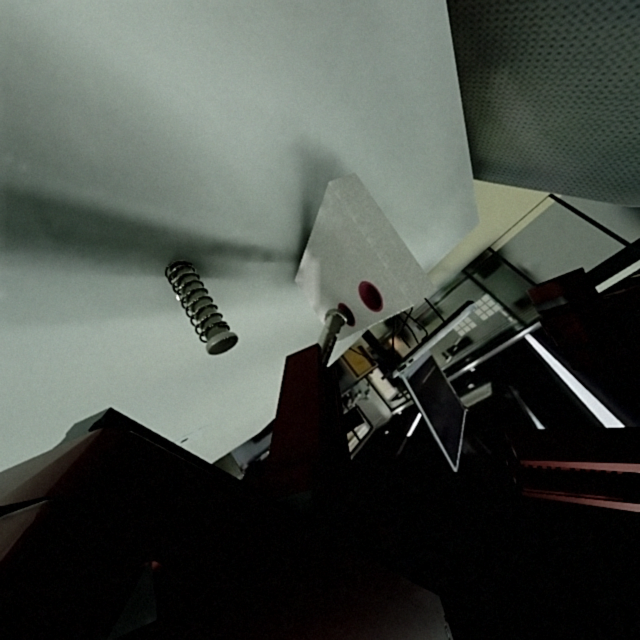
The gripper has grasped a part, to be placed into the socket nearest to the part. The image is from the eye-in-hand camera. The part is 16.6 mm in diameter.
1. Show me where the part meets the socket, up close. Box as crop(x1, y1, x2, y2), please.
crop(280, 280, 380, 380)
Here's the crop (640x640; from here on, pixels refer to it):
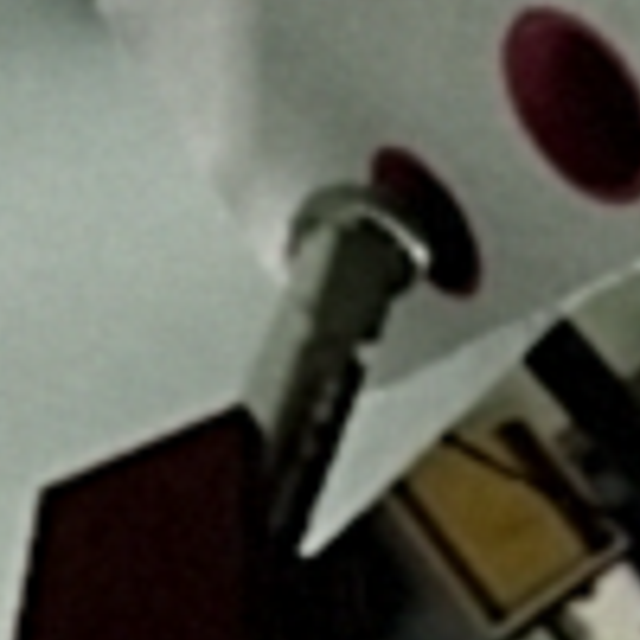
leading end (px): (363, 234)
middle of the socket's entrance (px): (423, 223)
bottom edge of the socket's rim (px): (462, 285)
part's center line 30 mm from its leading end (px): (283, 431)
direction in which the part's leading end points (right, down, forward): [0.32, -0.68, 0.67]
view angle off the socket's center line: 64°
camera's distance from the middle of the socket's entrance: 17.2 cm
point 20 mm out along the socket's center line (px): (287, 308)
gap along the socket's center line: 8 mm
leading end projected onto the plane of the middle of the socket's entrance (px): (417, 201)
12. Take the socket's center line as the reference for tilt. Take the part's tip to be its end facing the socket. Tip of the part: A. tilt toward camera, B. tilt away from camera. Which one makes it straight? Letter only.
A
